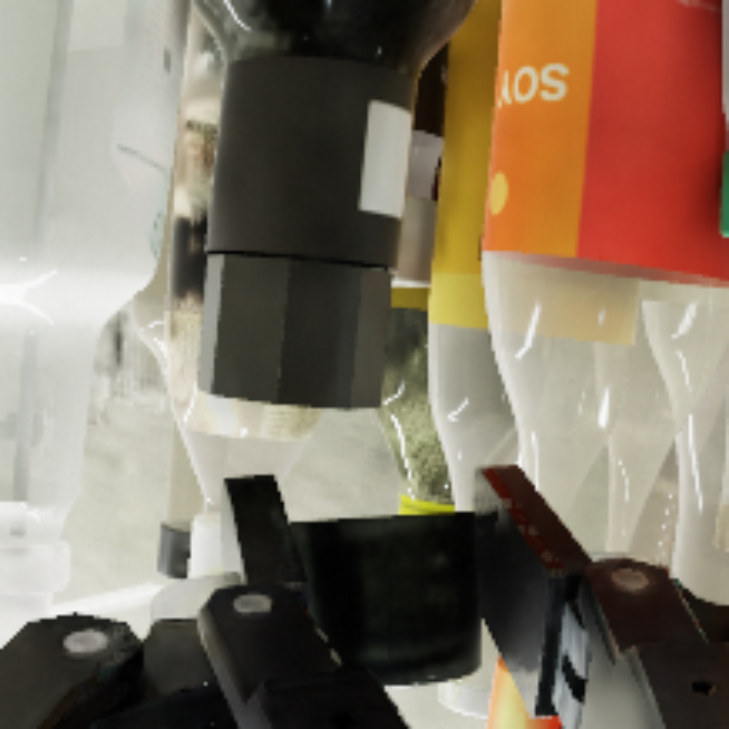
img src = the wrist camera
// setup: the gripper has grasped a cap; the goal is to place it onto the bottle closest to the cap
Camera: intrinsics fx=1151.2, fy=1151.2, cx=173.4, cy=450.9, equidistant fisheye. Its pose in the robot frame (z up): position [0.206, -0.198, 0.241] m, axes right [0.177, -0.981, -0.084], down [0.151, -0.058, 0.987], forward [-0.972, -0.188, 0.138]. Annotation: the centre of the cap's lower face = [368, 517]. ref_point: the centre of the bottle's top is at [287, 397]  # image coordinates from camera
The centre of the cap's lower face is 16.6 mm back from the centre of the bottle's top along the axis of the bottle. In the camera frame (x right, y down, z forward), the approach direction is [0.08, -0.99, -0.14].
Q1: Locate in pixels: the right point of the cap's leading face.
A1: [478, 510]
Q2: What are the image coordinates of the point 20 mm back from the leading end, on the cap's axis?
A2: [375, 648]
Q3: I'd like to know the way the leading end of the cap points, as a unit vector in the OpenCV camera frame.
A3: [-0.06, -1.00, 0.08]
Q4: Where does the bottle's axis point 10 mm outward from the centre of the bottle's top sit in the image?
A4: [281, 462]
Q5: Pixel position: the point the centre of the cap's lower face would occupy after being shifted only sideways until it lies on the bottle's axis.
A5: [277, 503]
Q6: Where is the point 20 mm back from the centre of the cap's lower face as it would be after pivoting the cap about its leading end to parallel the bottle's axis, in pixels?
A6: [353, 643]
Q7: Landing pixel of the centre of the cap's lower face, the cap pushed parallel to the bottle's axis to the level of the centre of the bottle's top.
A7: [380, 409]
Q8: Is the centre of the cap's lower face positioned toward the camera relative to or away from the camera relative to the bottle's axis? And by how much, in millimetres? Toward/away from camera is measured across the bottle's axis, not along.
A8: Hard to tell from this view: probably between 12 mm toward and 11 mm away. A closer look or another angle would help.
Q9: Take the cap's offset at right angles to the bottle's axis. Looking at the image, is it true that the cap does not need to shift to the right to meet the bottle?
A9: Yes
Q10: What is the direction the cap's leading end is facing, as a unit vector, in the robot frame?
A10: [-0.23, 0.10, -0.97]
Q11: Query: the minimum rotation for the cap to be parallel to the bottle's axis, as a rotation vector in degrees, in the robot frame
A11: [-6, -14, 0]
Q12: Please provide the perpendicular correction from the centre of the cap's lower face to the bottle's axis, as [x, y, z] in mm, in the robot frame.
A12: [-8.0, 12.3, 0.0]
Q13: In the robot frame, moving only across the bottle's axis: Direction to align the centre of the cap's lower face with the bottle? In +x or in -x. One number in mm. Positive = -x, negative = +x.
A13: 8
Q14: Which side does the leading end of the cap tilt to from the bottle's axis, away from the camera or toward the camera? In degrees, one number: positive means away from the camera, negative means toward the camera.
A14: 11
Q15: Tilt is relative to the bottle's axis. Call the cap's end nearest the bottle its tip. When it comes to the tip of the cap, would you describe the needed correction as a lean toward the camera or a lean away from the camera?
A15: Toward
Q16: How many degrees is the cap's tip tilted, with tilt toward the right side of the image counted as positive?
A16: -10°
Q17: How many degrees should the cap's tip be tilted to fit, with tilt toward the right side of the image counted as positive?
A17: 10°
